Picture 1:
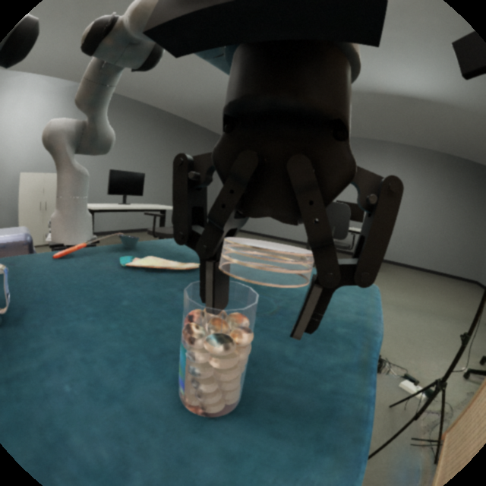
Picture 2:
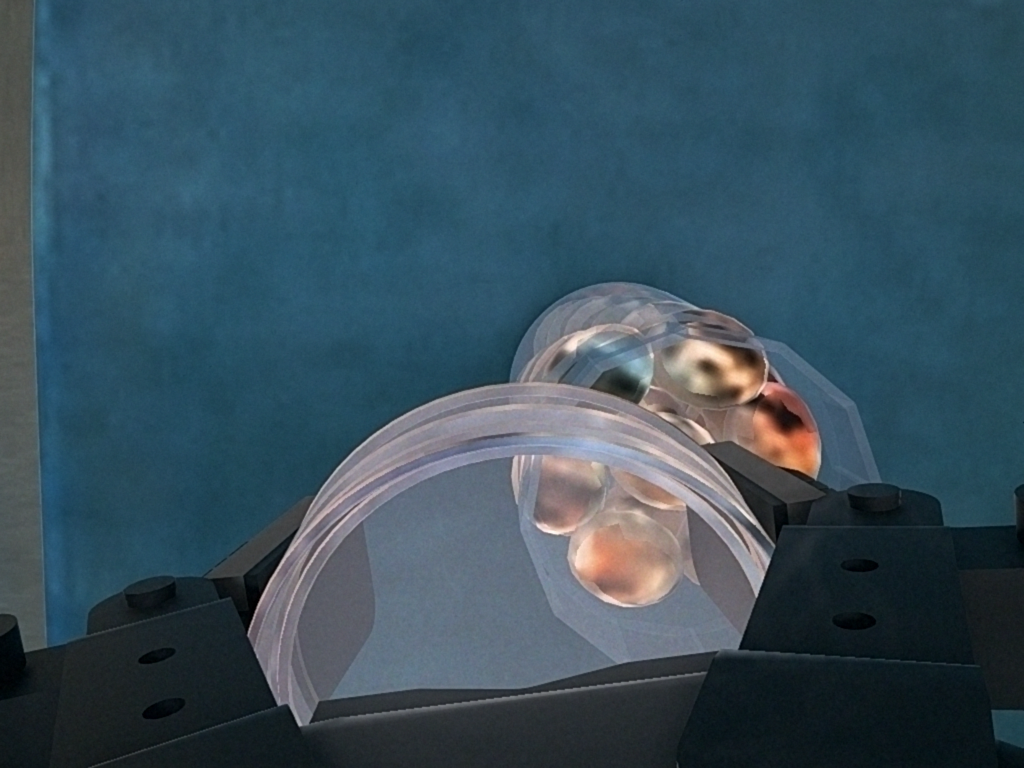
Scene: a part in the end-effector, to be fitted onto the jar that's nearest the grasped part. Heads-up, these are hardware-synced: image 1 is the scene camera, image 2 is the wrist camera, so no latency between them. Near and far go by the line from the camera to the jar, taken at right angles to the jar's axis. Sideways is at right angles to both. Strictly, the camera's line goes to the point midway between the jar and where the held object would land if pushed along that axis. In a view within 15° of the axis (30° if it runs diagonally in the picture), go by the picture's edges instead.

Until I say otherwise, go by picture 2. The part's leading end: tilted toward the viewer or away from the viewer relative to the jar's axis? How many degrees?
toward, 6 degrees
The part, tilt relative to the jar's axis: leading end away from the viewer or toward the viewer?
toward
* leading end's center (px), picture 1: [264, 273]
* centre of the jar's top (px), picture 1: [221, 292]
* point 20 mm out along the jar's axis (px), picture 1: [224, 263]
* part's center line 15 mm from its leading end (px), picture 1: [268, 249]
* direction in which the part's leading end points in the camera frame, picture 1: [-0.16, 0.98, 0.09]
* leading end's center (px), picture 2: [528, 615]
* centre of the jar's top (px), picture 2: [702, 509]
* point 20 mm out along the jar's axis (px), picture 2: [746, 560]
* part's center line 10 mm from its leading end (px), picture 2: [533, 663]
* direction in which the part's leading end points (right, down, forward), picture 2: [-0.03, -0.24, 0.97]
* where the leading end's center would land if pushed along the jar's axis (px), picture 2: [522, 562]
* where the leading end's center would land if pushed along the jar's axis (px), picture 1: [260, 300]
